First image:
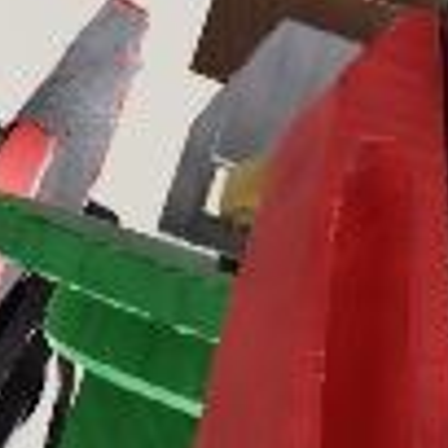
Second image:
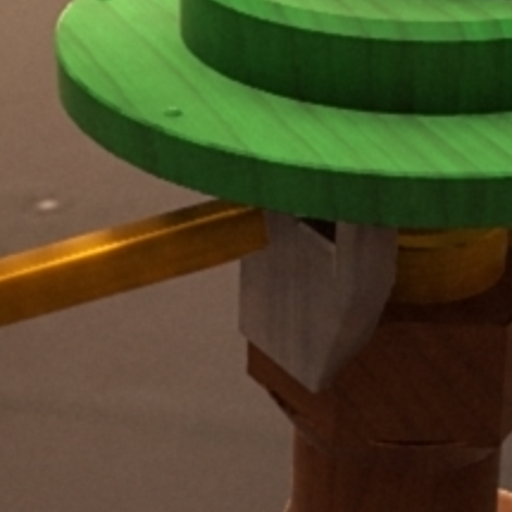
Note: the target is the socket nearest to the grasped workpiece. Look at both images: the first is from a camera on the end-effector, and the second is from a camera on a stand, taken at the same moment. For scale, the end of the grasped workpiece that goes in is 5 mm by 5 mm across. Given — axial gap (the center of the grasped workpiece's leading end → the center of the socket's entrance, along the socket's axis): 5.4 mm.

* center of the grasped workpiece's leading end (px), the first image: (234, 197)
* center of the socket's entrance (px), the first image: (231, 196)
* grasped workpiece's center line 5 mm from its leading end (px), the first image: (249, 192)
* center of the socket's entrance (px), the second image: (315, 207)
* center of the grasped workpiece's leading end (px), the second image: (264, 219)
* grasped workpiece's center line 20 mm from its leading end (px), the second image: (55, 277)
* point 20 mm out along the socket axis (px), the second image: (127, 255)
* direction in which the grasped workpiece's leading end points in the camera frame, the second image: [0.96, -0.25, 0.13]
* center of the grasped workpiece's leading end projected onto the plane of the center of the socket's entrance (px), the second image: (313, 206)
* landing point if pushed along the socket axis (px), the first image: (234, 196)

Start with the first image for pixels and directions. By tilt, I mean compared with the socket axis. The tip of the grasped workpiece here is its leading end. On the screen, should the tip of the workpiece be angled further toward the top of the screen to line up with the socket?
Yes

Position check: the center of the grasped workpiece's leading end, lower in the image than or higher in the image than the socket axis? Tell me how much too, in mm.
0.0 mm

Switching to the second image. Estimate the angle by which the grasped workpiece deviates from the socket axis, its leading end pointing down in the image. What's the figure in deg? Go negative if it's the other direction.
-1
